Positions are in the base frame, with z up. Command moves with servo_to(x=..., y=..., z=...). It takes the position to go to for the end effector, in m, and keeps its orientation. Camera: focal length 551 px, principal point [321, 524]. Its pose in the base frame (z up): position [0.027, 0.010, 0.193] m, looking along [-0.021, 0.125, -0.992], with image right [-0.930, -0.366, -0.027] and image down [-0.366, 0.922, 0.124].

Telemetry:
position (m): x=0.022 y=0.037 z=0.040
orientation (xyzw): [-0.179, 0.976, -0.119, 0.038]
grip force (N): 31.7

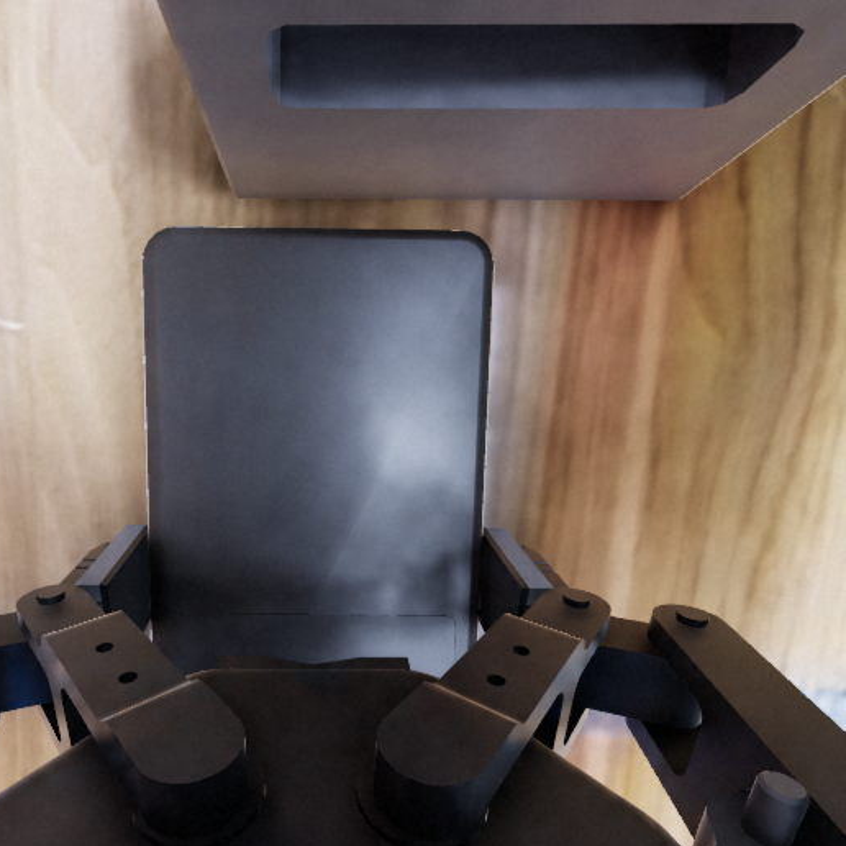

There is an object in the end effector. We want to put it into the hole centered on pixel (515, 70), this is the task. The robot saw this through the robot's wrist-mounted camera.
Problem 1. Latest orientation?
[-0.179, 0.976, -0.119, 0.038]
